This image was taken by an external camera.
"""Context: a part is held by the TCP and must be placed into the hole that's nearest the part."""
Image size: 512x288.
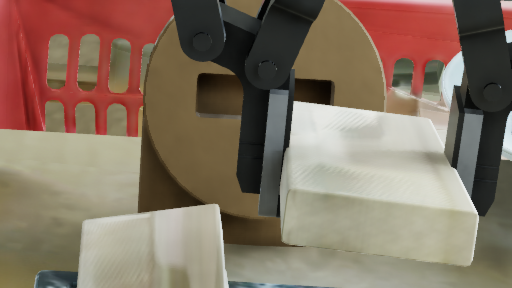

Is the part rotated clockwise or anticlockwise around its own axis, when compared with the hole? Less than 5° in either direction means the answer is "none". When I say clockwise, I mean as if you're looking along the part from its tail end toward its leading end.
none
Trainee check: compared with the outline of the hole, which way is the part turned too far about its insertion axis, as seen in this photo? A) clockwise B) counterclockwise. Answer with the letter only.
A
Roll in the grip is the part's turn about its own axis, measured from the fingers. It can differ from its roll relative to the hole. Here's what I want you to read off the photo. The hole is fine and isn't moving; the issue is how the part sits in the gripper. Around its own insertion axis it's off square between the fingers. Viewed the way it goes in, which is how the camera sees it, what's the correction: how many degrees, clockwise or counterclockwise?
2 degrees counterclockwise
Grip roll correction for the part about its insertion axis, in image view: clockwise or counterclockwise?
counterclockwise
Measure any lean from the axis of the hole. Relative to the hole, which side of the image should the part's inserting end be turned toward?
Left
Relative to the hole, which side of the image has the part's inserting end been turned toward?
Right
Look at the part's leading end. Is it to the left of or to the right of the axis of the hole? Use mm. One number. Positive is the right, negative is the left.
24.4
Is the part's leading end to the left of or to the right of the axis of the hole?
right
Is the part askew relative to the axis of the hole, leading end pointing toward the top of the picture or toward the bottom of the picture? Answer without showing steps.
up
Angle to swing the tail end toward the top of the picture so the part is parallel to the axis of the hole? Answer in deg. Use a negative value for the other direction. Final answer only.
3
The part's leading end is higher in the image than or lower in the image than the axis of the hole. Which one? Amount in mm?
lower, 2.6 mm
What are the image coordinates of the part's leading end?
[354, 130]
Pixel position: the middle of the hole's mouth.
[265, 98]
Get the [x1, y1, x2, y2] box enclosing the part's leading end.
[277, 99, 432, 162]
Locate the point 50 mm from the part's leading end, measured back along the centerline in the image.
[361, 158]
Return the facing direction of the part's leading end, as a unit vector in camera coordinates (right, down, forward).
[0.01, -0.17, 0.99]
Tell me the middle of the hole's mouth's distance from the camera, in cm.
72.1 cm
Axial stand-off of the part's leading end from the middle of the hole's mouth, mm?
Can't tell exactly when looking along the axis: about 27 to 100 mm. A look from the side would help.
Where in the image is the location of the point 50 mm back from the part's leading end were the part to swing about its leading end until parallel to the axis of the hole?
[369, 148]
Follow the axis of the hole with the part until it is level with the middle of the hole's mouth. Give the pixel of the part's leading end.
[333, 105]
